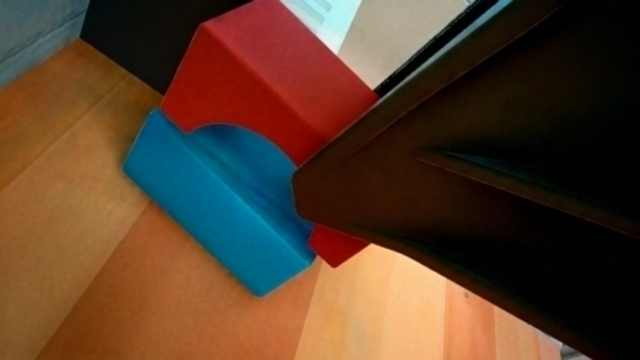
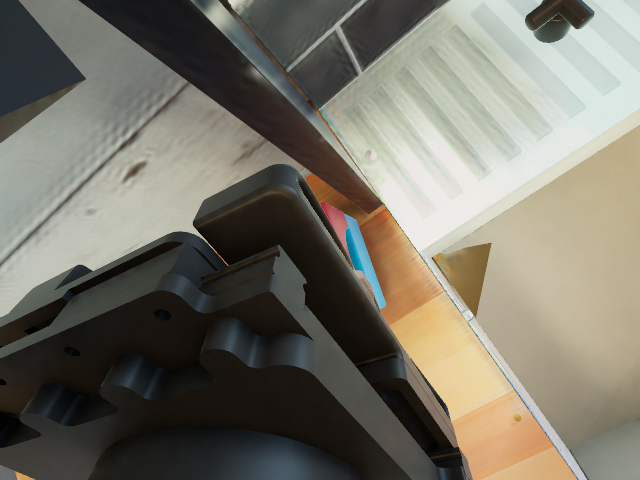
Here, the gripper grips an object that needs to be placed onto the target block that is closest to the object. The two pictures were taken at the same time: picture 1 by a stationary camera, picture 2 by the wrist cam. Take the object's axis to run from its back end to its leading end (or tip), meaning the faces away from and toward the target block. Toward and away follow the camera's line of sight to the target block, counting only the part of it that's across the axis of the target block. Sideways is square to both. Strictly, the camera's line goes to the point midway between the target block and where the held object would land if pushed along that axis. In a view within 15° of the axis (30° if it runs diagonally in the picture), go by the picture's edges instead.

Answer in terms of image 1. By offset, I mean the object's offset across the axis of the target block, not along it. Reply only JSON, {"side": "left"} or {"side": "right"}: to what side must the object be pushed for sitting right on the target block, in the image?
{"side": "left"}
